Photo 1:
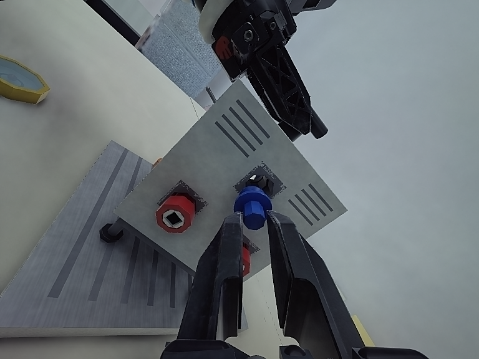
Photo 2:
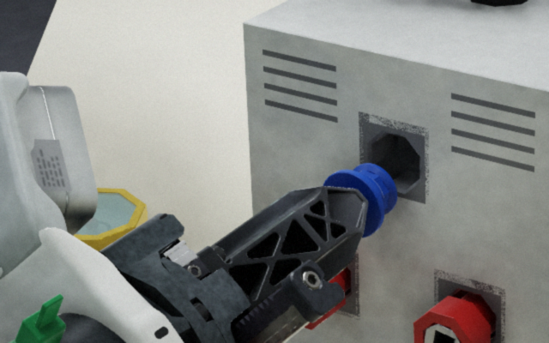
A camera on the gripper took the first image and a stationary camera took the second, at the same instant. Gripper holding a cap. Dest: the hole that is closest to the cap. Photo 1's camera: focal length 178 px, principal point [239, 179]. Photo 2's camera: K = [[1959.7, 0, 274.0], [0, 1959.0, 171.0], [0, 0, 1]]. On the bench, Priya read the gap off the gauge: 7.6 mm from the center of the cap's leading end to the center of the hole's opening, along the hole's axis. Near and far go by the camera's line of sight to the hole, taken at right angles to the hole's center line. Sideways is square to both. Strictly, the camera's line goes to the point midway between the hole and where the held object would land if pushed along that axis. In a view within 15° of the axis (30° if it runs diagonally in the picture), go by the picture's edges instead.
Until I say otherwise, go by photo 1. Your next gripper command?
Shift the cap 6.1 mm right and 1.7 mm towards the camera. Then guide it straight in.
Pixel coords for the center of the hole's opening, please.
[258, 188]
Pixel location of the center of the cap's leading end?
[251, 196]
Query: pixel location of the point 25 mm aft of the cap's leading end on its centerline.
[254, 218]
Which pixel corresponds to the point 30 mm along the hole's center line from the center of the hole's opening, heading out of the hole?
[264, 209]
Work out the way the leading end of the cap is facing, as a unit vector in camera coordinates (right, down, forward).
[0.00, -0.38, 0.92]
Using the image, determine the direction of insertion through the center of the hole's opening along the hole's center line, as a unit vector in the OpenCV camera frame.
[-0.01, -0.36, 0.93]
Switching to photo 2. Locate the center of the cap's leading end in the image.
[377, 186]
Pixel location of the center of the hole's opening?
[394, 161]
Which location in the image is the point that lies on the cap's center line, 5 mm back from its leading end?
[368, 192]
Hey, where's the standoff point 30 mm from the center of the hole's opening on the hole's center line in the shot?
[340, 195]
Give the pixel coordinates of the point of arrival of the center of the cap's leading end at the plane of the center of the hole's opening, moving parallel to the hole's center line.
[390, 177]
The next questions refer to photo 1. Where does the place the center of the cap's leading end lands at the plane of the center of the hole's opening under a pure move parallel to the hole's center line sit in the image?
[250, 192]
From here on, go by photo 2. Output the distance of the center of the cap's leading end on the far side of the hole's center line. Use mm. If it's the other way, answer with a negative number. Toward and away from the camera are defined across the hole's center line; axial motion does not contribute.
+5.1
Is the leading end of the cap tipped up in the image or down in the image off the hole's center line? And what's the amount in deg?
Up, 2 degrees
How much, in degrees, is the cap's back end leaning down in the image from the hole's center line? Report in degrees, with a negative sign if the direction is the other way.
+2
